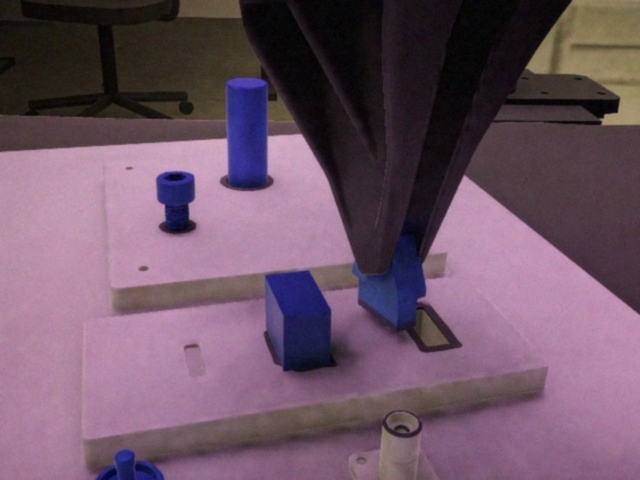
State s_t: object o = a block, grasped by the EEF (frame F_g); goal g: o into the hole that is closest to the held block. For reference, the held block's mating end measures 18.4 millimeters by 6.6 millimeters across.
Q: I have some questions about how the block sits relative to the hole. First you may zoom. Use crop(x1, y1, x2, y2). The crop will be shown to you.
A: crop(320, 190, 520, 390)
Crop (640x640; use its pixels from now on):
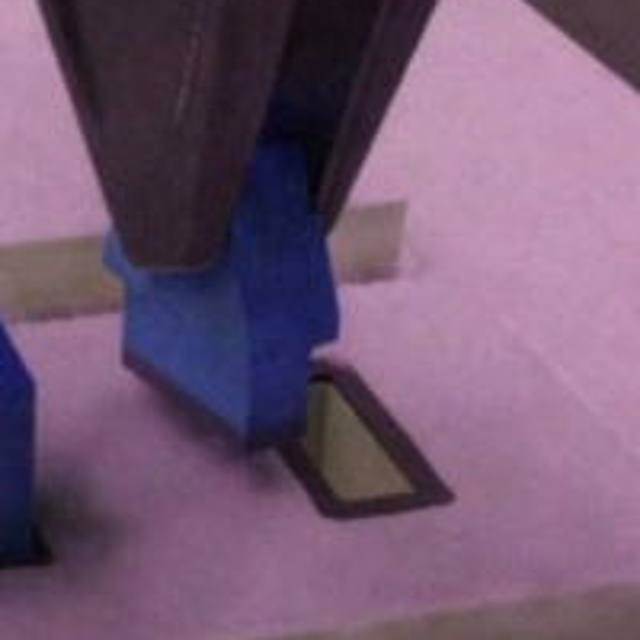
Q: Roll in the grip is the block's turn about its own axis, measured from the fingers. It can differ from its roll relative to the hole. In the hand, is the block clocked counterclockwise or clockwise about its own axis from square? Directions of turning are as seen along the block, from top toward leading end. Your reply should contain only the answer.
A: Counterclockwise
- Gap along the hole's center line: 2.3 mm
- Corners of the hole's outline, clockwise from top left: [254, 382], [331, 372], [423, 490], [341, 502]
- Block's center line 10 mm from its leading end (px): [217, 297]
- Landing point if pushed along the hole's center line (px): [208, 421]
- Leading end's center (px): [210, 399]
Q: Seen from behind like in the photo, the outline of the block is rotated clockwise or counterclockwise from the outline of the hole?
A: counterclockwise
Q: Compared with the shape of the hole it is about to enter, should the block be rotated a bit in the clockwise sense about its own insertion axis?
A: Yes
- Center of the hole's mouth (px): [335, 434]
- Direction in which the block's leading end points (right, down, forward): [-0.02, 0.91, 0.41]
